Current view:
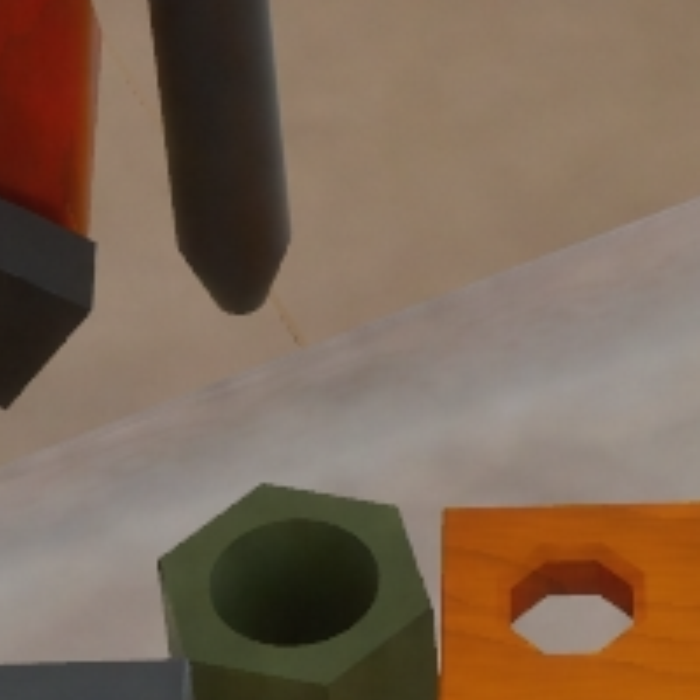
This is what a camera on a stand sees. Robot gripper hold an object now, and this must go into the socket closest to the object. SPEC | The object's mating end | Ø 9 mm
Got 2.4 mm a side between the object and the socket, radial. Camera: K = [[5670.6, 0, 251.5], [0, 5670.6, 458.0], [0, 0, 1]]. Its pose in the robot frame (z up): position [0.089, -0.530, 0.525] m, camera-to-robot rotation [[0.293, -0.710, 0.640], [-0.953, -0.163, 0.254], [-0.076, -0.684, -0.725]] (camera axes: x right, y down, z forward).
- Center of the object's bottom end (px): (241, 298)
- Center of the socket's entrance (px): (294, 582)
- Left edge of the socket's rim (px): (208, 591)
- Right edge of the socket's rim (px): (379, 572)
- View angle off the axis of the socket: 42°
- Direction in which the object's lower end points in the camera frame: [0.07, 0.69, 0.72]
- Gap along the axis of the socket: 28.6 mm
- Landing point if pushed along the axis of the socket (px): (268, 545)
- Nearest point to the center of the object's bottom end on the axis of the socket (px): (267, 335)
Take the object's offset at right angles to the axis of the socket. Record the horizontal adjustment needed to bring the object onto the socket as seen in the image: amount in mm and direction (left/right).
1.8 mm right
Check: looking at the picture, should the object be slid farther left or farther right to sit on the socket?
Farther right
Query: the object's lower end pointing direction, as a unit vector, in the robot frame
[0.00, 0.00, -1.00]
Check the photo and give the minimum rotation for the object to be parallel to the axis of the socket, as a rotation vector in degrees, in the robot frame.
[0, 0, 0]
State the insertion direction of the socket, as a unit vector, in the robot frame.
[0.00, 0.00, -1.00]
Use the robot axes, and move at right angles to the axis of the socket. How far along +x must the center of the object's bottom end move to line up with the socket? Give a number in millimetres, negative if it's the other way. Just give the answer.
-3.4
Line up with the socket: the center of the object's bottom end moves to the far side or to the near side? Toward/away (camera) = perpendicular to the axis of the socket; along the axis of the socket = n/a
Near side
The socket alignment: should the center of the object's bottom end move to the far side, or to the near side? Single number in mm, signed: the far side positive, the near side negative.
-4.3
